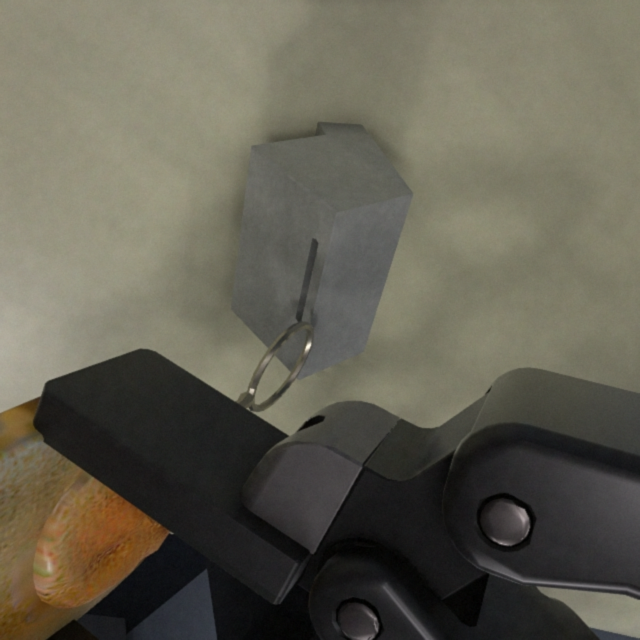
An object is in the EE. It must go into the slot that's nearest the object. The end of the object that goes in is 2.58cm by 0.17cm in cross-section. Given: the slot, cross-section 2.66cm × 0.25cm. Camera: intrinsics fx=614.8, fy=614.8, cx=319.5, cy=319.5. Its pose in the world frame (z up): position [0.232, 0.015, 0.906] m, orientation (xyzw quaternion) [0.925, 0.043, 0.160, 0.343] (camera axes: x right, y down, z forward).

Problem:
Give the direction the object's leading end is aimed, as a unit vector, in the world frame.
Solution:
[0.71, -0.32, -0.63]
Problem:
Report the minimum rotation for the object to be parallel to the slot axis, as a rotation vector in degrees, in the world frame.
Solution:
[7, -17, 17]
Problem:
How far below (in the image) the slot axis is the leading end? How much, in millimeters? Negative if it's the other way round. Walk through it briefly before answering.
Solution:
Leading end at (306, 354), slot at (306, 282)
Gap along the axis ≈ 2.7 mm
Pushed straight in, it lands at (314, 351)
Its miss has a component of 67.2 px down in the image
Scale that way ≈ 3.82 px/mm
Offset = 67.2 / 3.82 = 17.6 mm
Answer: 17.6
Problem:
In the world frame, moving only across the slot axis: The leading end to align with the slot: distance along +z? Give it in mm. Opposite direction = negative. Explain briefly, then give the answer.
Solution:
Move down in the image ≈ -17.6 mm, along [0.30, -0.65, 0.69]
Move farther from the camera ≈ -7.6 mm, along [-0.26, -0.76, -0.60]
z: -17.6 × 0.69 + -7.6 × -0.6 = -7.6 mm
Answer: -7.6
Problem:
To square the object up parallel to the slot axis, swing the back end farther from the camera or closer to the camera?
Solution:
farther
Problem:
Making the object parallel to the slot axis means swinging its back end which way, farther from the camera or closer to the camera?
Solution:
farther
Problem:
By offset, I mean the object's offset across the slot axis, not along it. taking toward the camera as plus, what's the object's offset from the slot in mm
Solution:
-7.6 mm
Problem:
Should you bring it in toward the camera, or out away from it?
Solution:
In toward the camera
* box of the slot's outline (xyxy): [295, 236, 319, 324]
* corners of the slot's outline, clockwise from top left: (312, 236), (319, 241), (300, 324), (295, 319)
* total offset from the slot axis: 19.2 mm
